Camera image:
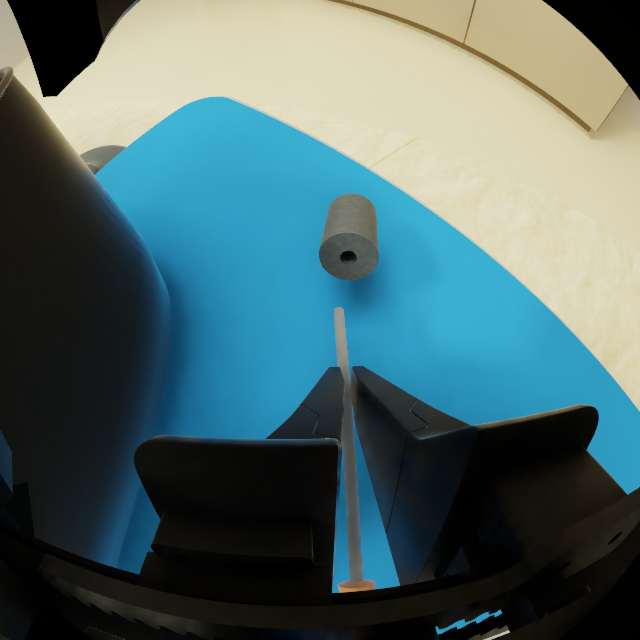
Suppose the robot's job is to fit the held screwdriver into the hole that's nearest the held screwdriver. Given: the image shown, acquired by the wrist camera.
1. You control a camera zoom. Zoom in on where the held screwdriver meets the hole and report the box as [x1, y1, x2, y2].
[260, 200, 430, 370]
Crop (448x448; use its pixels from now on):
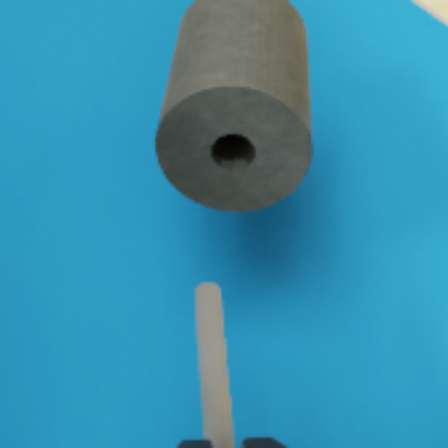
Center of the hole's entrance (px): (233, 152)
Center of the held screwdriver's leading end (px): (206, 288)
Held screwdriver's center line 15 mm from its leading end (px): (213, 371)
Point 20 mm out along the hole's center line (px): (226, 227)
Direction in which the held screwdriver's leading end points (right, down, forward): [-0.04, -0.84, 0.54]
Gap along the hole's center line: 25.3 mm
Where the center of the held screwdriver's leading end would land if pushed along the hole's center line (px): (217, 188)
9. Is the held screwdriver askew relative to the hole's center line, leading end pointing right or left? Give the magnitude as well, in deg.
9° left
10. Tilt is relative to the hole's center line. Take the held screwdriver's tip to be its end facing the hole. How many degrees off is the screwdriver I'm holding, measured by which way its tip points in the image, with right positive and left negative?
-9°
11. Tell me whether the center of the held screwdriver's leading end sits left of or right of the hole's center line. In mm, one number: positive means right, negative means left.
-2.1
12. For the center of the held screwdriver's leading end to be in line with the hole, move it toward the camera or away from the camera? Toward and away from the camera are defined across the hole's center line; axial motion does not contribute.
Toward
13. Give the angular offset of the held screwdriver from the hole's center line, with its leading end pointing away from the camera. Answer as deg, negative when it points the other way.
-10
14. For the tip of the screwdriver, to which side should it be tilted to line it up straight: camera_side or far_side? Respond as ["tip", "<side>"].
["tip", "far_side"]
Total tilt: 14°
